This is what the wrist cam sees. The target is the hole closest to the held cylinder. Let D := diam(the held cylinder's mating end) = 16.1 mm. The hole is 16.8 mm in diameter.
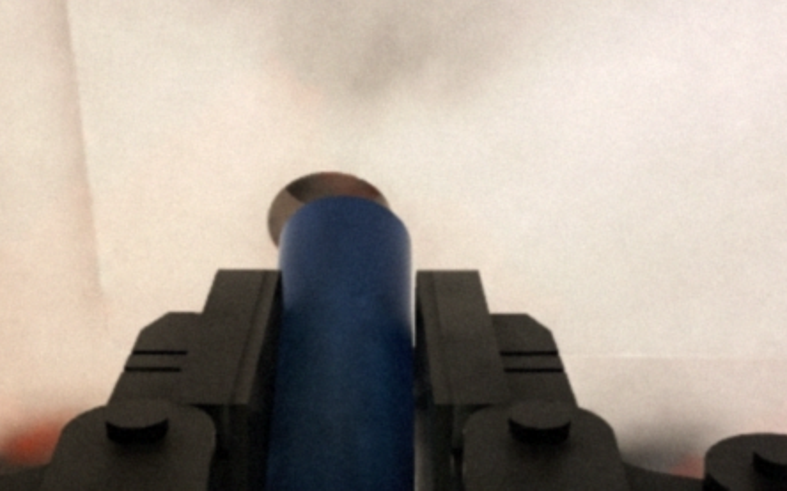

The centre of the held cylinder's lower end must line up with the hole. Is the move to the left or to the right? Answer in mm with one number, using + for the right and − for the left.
-2.1
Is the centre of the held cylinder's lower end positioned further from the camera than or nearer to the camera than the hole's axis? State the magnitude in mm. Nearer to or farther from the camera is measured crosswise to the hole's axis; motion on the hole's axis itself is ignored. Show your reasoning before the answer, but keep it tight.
Leading end at (346,243), hole at (330,223)
Gap along the axis ≈ 17.2 mm
Pushed straight in, it lands at (349,159)
Its miss has a component of 64.6 px nearer to the camera
Scale that way ≈ 6.04 px/mm
Offset = 64.6 / 6.04 = 10.7 mm
So: Nearer, 10.7 mm
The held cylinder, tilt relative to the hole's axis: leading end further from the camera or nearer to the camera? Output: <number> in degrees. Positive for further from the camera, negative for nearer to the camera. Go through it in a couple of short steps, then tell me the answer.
If it were straight, the held cylinder would be seen about 39° from end-on
It's seen about 42° from end-on
Its tail end leans 42 - 39 = 3° further from the camera, so its leading end points nearer to the camera
So: -3
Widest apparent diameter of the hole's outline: 125 px
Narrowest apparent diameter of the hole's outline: 98 px
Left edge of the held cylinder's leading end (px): (279,240)
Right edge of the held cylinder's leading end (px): (412,246)
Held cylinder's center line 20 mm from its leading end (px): (340,367)
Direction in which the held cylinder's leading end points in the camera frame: [-0.01, -0.58, 0.82]
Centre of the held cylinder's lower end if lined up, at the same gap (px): (325,309)
